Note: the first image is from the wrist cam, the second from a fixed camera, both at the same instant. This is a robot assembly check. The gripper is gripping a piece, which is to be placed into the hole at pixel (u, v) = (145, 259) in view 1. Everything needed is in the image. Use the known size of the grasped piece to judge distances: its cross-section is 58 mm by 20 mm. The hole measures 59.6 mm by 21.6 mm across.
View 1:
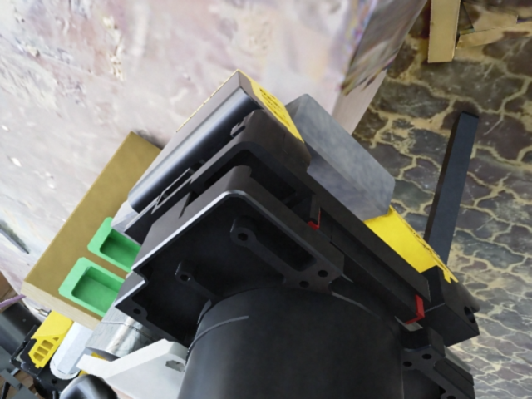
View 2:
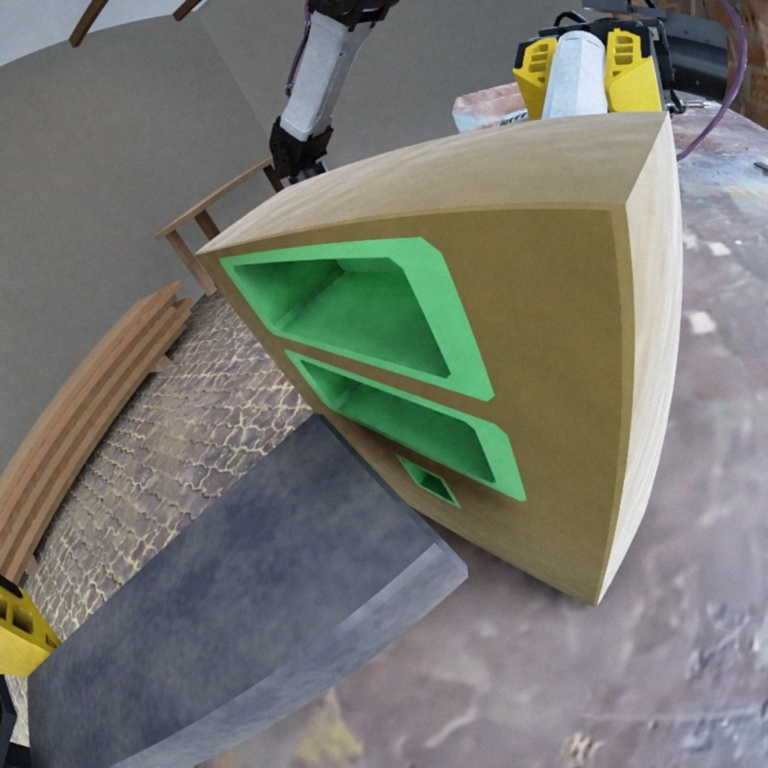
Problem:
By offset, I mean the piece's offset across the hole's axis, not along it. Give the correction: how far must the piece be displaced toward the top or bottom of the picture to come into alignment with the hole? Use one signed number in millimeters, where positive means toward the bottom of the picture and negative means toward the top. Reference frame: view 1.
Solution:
+11.9 mm

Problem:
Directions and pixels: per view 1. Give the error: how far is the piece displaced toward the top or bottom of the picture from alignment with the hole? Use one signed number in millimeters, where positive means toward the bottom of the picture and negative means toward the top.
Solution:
-11.9 mm

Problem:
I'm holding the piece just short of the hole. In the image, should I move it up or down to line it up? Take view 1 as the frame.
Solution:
down

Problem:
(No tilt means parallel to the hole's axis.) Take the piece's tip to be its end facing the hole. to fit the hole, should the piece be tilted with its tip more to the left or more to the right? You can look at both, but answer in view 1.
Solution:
right

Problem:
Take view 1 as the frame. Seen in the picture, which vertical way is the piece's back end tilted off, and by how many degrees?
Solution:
Down, 3°

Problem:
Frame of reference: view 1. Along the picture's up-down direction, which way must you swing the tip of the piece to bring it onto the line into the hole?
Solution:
Downward

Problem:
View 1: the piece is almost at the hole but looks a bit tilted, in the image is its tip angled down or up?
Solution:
its tip is angled up.
